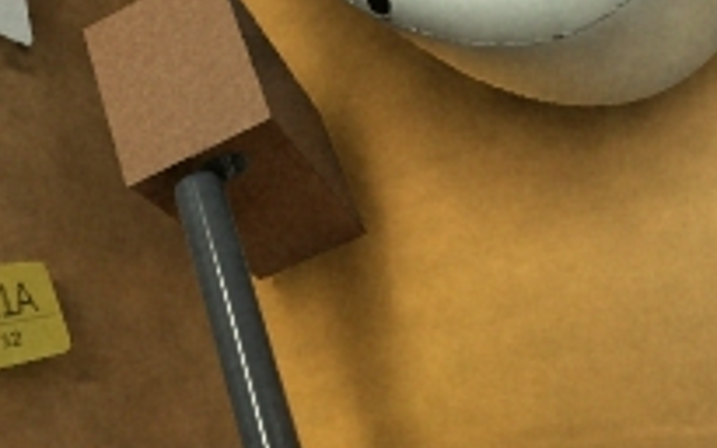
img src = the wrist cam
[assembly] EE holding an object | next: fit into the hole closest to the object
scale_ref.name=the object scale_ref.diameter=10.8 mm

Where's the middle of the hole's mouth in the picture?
(222, 169)
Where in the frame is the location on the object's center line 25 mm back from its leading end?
(225, 281)
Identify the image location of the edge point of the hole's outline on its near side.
(218, 156)
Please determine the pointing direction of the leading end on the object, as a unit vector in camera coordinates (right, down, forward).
[-0.26, -0.85, 0.46]
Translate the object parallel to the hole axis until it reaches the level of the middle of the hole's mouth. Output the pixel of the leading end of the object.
(193, 172)
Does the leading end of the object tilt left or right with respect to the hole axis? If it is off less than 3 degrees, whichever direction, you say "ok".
ok
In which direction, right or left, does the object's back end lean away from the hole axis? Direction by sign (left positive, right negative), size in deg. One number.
+1
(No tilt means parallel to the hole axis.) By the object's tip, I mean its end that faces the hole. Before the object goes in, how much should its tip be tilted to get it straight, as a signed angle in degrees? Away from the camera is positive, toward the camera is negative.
-4°
